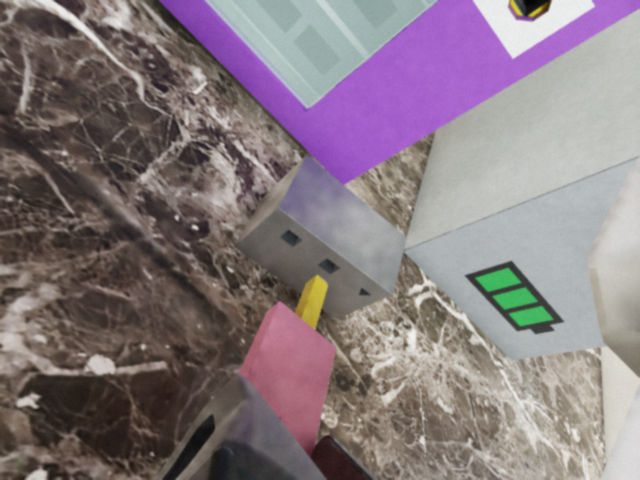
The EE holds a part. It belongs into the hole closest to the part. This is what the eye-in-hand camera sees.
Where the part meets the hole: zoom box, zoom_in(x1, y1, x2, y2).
zoom_in(250, 210, 400, 360)
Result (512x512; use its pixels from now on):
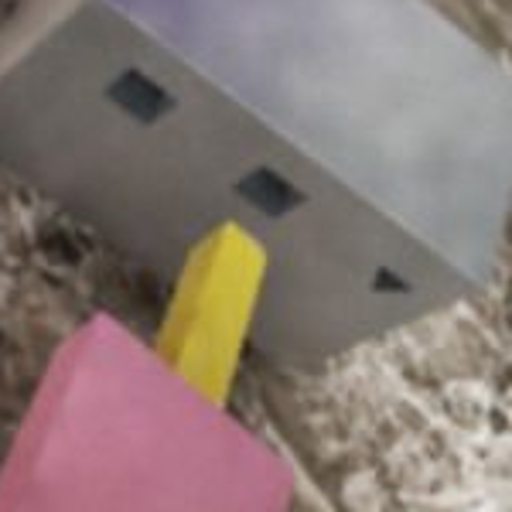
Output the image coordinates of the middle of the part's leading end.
(232, 241)
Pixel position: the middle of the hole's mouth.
(268, 193)
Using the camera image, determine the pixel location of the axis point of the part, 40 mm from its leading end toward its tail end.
(158, 466)
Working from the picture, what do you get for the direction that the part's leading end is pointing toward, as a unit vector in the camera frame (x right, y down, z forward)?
[0.19, -0.50, 0.85]
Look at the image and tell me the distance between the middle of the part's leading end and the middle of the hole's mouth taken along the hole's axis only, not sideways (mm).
12.9 mm
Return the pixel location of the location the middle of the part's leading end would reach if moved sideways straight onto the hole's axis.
(239, 269)
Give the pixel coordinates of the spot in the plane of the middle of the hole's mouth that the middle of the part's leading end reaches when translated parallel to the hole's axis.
(262, 164)
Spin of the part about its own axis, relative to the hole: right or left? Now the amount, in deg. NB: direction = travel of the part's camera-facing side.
Right, 0.8 degrees
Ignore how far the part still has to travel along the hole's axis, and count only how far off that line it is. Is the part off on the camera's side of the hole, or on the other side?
the camera's side
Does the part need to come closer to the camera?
No.
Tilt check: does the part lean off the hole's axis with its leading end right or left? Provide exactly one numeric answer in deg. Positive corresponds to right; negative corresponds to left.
-2.1
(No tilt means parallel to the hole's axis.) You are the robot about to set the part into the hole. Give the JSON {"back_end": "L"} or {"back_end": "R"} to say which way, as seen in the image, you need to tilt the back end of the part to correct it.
{"back_end": "L"}
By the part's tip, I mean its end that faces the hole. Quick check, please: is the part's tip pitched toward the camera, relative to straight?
No
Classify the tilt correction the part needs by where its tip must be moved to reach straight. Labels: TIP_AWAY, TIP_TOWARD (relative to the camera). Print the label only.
TIP_TOWARD
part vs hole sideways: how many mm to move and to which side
2.1 mm, right
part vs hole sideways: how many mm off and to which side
2.1 mm, left
